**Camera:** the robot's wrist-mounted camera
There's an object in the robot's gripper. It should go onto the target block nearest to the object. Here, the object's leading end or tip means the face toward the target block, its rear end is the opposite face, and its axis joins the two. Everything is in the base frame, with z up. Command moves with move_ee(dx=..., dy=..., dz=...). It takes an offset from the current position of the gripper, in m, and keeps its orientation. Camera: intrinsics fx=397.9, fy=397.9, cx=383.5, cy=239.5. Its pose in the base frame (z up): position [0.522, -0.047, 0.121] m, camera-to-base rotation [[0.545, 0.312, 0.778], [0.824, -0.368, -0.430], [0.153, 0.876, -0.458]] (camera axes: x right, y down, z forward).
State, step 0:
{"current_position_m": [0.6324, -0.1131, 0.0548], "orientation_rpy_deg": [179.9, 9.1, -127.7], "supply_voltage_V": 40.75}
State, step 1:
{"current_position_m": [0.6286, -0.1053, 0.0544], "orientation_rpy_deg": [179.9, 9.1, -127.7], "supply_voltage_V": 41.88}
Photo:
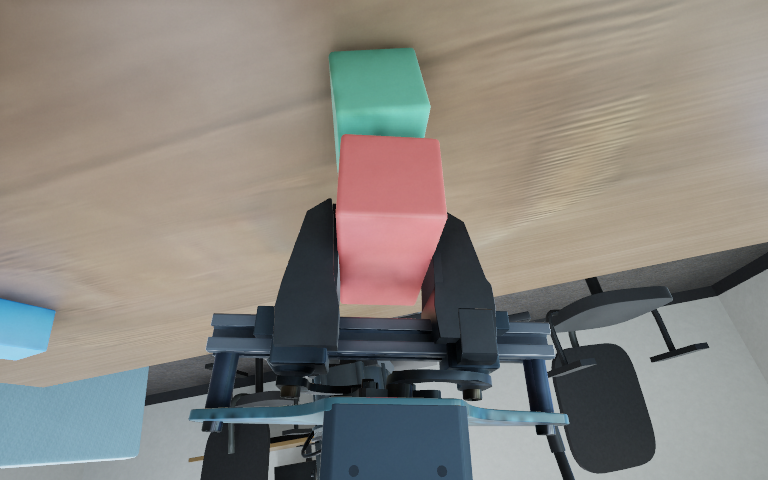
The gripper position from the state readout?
[0.6286, -0.1053, 0.0544]
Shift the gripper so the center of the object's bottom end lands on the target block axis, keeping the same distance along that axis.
move_ee(dx=0.0008, dy=0.0003, dz=0.0000)
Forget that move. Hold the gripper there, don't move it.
move_ee(dx=0.0000, dy=0.0000, dz=0.0000)
